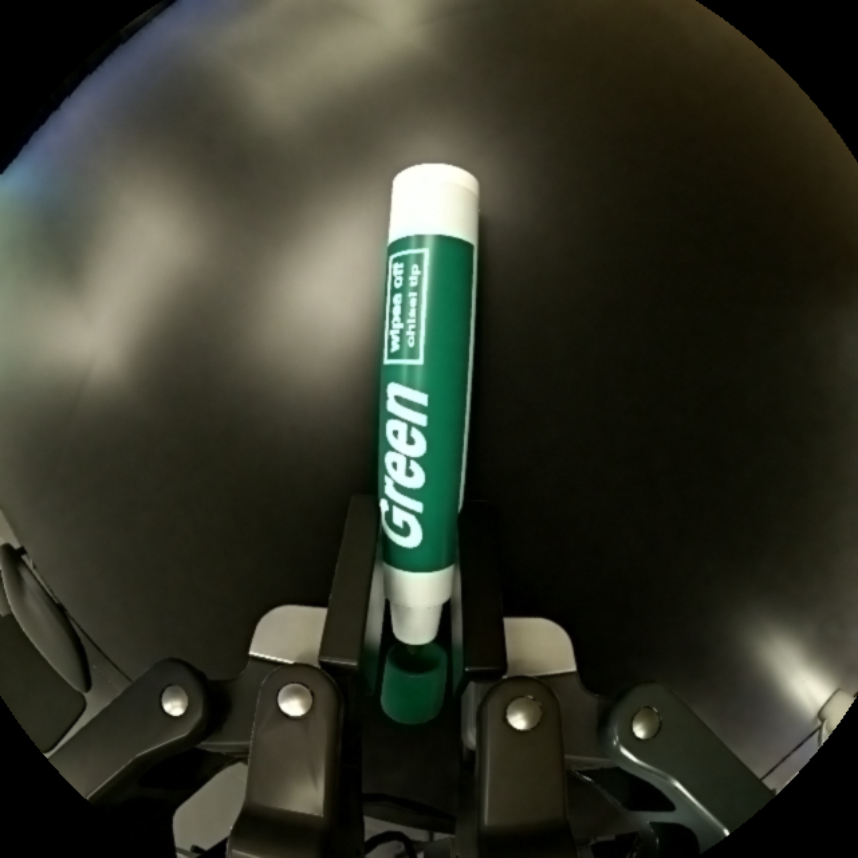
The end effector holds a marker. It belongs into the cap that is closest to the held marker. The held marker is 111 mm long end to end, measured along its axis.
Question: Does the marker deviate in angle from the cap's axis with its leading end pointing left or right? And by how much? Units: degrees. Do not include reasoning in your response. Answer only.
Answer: 1 degree left
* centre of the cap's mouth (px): (417, 655)
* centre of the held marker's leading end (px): (414, 650)
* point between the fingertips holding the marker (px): (419, 524)
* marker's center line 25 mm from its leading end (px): (417, 573)
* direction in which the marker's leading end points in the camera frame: [-0.05, 0.99, 0.14]
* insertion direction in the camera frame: [-0.04, 0.99, 0.14]
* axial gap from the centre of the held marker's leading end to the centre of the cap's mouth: 2.7 mm
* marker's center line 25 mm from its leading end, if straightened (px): (416, 573)
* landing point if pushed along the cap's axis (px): (414, 657)
